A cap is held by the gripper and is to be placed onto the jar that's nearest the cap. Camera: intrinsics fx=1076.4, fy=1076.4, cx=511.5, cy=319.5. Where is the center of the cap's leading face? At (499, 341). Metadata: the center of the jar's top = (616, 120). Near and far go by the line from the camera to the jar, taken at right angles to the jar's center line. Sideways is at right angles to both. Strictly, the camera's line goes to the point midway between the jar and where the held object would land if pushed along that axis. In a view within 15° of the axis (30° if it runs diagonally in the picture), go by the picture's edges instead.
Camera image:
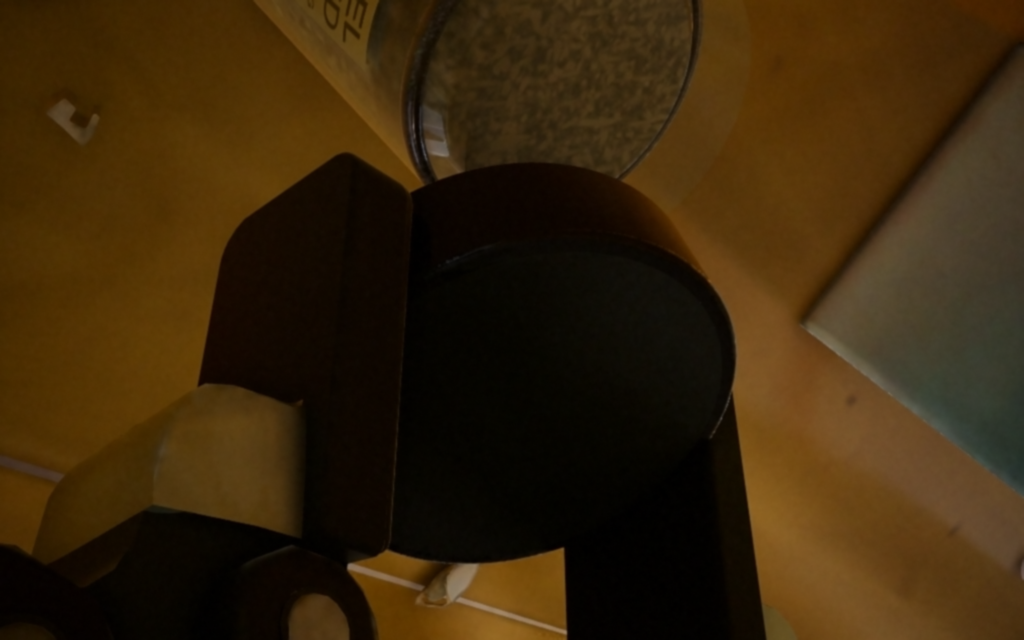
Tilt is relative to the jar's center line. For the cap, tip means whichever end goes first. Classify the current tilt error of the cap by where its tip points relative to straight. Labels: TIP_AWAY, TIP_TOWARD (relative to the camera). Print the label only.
TIP_AWAY
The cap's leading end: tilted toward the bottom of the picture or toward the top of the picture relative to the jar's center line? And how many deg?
up, 12 degrees
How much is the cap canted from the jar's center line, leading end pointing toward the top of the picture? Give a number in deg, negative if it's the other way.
12
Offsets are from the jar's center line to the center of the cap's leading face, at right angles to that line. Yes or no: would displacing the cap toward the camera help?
No
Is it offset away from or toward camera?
Toward
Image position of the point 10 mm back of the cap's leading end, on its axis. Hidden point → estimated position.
(523, 404)
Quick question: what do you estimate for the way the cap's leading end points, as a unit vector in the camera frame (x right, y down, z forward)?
[-0.26, -0.62, 0.74]
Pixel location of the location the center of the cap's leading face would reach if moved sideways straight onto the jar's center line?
(688, 176)
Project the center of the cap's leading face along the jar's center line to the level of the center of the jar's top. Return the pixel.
(439, 273)
